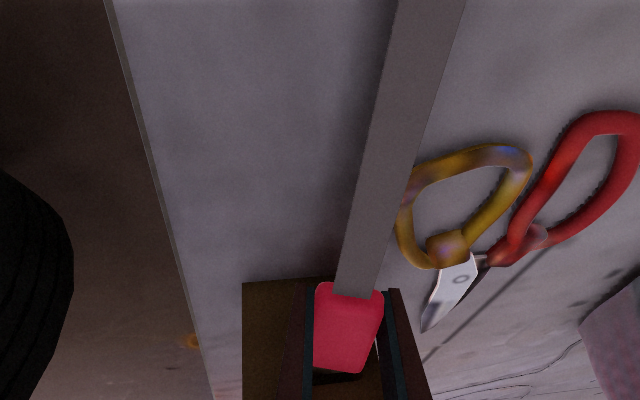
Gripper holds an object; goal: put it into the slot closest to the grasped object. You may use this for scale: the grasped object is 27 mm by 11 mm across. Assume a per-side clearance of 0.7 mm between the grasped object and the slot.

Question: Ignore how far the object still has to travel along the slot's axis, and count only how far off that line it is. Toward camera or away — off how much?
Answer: 3.8 mm away from the camera.
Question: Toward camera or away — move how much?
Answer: 3.8 mm toward the camera.
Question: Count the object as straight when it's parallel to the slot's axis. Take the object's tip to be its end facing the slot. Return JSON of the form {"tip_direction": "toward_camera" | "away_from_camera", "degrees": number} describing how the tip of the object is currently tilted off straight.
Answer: {"tip_direction": "toward_camera", "degrees": 7}
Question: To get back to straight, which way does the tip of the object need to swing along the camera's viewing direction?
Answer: Away from the camera
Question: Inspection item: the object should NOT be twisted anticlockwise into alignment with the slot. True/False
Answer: False
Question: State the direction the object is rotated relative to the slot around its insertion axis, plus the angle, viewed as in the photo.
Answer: clockwise, 15°
